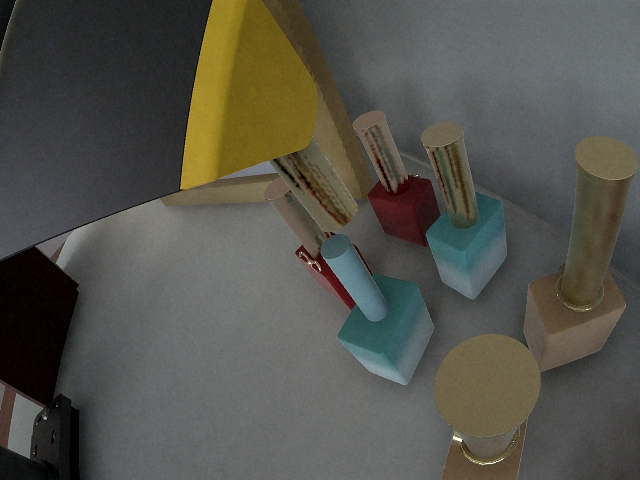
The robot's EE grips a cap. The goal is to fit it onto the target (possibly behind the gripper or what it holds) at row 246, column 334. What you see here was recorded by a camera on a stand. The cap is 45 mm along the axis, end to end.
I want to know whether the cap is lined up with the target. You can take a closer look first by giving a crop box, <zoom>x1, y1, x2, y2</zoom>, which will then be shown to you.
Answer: <zoom>300, 100, 460, 260</zoom>
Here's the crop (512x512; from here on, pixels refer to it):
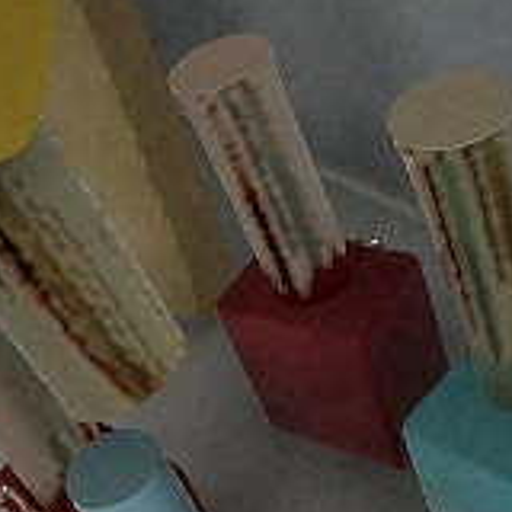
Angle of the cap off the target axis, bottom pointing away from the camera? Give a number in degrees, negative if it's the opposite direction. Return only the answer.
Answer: -11.6
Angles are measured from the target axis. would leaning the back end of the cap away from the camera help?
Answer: no
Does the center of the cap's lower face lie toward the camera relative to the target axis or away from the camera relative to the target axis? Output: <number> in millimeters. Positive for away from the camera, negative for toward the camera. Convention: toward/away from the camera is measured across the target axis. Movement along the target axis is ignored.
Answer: 4
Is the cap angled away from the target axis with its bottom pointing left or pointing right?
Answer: right
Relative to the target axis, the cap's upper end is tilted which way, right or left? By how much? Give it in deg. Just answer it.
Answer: left, 3.6 degrees
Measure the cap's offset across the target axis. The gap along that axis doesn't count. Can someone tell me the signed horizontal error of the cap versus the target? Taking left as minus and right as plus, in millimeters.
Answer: +5 mm
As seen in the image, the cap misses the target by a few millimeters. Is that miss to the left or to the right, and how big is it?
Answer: To the right, 5 mm
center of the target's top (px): [111, 468]
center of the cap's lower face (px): [125, 374]
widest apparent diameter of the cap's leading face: 140 px
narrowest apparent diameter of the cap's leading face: 61 px
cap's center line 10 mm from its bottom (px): [64, 288]
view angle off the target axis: 48.7 degrees
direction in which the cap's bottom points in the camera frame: [0.54, 0.71, 0.46]
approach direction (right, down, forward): [0.44, 0.64, 0.63]
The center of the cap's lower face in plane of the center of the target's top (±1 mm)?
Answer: no
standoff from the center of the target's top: 5 mm
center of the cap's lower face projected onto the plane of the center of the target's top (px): [147, 412]
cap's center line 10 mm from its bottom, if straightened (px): [77, 293]
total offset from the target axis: 7 mm
